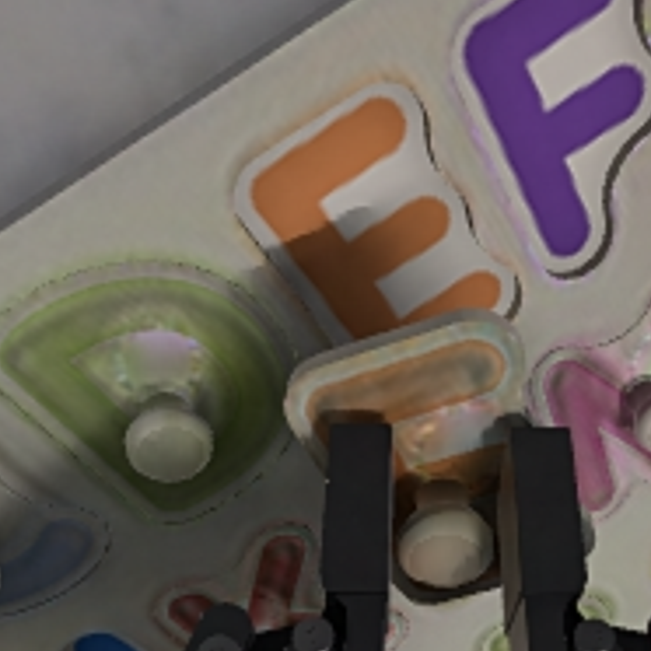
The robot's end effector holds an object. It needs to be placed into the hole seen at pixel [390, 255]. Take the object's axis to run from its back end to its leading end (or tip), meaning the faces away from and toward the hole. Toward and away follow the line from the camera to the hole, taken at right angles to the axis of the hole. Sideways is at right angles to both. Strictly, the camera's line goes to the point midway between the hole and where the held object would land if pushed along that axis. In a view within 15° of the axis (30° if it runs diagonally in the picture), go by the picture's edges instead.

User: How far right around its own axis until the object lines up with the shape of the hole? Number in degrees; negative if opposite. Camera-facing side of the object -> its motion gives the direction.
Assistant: -8
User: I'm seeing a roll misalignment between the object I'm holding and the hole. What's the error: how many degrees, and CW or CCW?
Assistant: 8° CW
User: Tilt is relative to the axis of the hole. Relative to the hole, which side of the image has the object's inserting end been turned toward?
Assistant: Right
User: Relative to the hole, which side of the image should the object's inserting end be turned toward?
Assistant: Left
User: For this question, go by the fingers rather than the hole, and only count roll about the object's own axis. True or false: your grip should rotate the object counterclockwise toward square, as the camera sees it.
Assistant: False
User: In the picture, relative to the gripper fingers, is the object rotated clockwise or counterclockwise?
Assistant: It's rotated counterclockwise.
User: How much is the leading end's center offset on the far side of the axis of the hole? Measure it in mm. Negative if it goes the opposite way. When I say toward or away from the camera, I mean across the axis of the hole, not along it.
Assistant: 13
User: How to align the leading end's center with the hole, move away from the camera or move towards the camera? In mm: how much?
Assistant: towards, 13 mm
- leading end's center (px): (451, 467)
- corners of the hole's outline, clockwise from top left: (210, 189), (398, 55), (535, 308), (384, 410)
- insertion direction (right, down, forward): [-0.32, -0.61, 0.73]
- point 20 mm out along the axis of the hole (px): (427, 312)
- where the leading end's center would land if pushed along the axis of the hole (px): (385, 343)
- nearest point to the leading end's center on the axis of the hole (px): (463, 368)
